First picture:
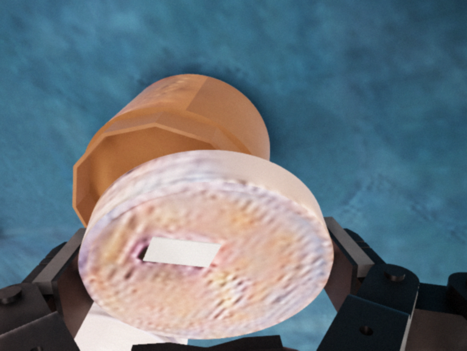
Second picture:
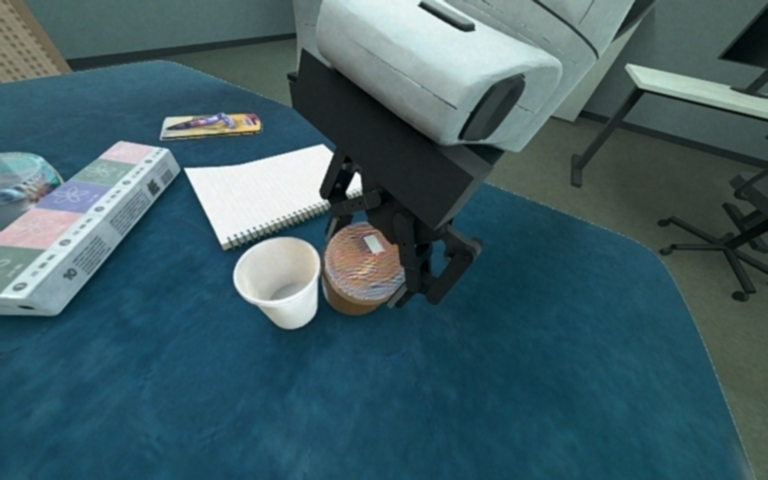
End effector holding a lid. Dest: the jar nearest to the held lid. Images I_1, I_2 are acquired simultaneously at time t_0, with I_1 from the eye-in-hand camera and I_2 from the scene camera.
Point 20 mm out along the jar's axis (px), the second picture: x=357, y=244
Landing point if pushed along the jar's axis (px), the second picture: x=366, y=269
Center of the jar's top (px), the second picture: x=357, y=256
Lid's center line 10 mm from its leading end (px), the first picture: x=209, y=266
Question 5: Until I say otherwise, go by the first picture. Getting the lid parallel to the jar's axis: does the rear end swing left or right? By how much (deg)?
Left, 11.9°
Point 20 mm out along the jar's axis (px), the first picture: x=148, y=250
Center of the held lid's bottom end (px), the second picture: x=367, y=263
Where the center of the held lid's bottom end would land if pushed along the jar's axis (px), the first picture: x=213, y=226
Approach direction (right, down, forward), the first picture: [0.11, -0.51, 0.85]
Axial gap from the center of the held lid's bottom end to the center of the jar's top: 10 mm
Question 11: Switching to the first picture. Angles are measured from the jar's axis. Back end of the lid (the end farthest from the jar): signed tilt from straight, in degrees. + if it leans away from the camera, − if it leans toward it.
3.1°
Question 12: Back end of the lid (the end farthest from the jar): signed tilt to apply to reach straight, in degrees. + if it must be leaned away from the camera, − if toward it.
-3.1°
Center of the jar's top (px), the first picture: x=165, y=214
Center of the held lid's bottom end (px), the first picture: x=209, y=244
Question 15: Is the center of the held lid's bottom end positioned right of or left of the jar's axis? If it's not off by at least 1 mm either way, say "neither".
Right
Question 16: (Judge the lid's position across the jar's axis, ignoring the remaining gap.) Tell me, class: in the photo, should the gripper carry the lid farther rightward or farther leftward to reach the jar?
It should carry it farther leftward.
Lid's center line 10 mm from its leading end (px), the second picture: x=368, y=259
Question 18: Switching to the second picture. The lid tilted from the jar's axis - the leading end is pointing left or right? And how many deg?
Left, 3.0°
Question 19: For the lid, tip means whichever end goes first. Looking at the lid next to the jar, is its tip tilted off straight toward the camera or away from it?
Its tip is tilted off away from the camera.
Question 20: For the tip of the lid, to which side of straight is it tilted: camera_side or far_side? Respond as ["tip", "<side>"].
["tip", "far_side"]
